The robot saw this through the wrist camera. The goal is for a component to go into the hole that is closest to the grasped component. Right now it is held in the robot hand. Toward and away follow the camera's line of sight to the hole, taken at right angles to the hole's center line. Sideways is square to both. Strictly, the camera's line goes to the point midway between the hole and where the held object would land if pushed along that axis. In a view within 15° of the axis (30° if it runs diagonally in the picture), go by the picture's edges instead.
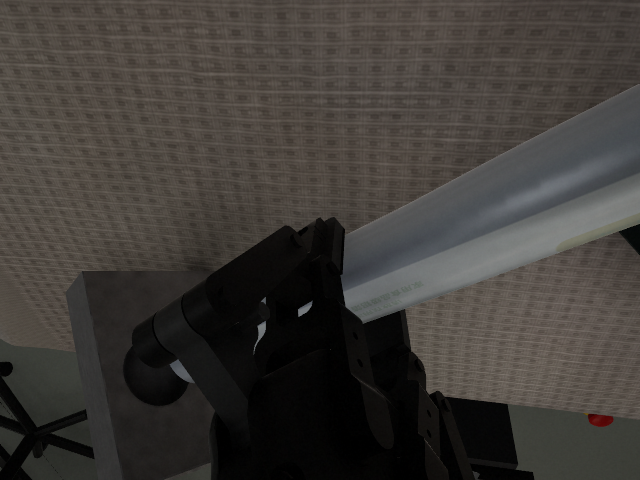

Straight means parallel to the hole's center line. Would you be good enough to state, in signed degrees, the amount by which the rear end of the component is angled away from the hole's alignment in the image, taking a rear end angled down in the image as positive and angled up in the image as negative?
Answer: +10°
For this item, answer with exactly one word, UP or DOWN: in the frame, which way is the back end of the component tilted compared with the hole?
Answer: DOWN
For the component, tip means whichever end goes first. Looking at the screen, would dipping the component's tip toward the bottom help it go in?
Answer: Yes
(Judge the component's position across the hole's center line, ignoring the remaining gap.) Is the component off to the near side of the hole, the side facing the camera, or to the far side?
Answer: far
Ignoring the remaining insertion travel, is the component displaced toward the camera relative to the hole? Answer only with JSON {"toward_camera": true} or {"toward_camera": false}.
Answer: {"toward_camera": false}
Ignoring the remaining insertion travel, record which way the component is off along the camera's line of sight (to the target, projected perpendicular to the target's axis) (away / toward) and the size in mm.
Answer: Away, 13 mm
